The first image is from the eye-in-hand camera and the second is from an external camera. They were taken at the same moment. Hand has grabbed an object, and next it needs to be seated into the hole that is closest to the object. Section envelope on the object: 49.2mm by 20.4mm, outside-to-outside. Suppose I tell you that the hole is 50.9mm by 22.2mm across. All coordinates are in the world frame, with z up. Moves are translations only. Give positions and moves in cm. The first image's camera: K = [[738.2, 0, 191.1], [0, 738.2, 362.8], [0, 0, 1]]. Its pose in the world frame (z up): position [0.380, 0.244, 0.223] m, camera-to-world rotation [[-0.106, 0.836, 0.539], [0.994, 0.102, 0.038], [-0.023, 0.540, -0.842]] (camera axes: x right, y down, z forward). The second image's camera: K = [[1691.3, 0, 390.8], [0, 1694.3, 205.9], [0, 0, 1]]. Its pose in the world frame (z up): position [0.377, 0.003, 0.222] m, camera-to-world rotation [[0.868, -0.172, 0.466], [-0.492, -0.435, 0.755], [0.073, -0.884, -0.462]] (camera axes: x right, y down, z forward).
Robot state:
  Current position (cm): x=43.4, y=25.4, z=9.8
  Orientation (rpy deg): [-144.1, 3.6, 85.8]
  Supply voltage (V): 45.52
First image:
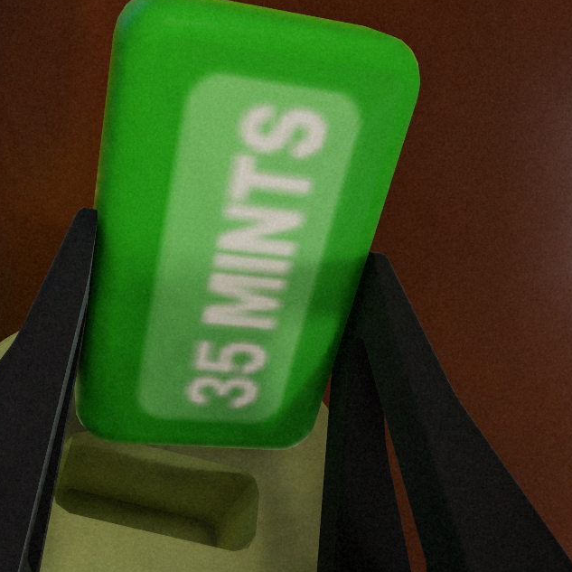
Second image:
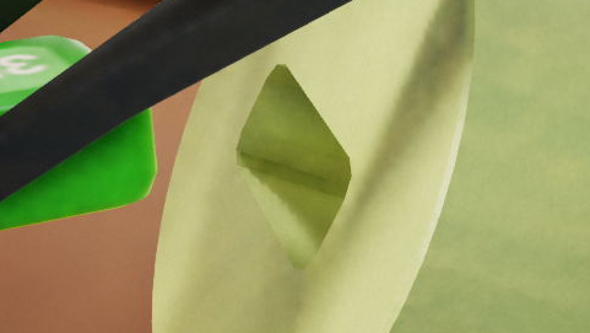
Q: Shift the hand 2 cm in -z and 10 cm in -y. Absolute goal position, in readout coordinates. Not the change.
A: x=43.4, y=15.4, z=7.8

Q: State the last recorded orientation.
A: [-144.1, 3.6, 85.8]
